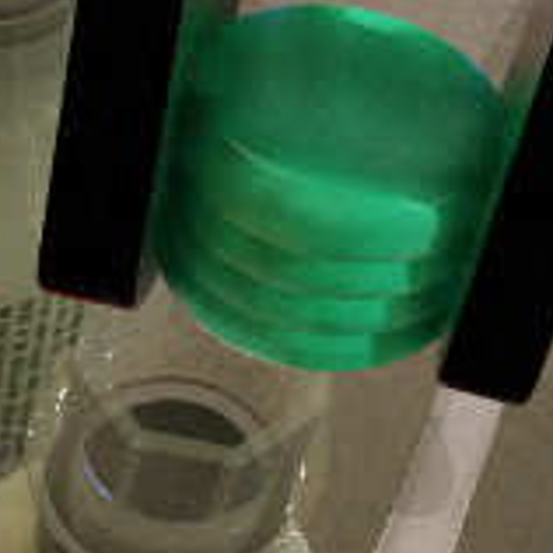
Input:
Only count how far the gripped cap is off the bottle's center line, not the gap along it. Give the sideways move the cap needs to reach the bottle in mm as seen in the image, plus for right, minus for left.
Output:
-5.5 mm
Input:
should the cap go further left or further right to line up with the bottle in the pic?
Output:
further left
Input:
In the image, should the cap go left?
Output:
Yes
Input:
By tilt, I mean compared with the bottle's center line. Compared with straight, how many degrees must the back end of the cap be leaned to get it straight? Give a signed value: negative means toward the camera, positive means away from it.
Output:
-9°
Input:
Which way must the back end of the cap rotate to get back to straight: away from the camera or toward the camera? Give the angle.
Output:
Toward the camera, 9°
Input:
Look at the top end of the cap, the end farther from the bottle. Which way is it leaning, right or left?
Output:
Left
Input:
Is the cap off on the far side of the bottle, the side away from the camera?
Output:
Yes
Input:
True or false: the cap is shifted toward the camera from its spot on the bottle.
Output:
False
